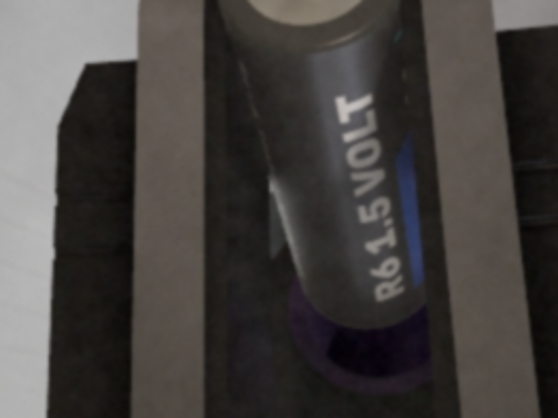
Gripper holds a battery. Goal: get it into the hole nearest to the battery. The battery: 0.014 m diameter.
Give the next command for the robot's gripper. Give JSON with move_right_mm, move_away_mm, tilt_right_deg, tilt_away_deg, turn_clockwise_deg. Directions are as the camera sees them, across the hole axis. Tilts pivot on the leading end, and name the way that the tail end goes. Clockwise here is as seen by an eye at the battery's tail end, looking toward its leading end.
{"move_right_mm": 0.3, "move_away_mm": -2.4, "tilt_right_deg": 1, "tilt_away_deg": -6, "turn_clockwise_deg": 0}
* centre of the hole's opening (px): (378, 305)
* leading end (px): (369, 267)
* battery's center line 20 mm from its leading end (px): (348, 165)
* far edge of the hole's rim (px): (366, 237)
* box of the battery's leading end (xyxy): [299, 205, 439, 331]
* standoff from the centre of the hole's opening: 4.7 mm
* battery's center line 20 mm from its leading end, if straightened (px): (354, 187)
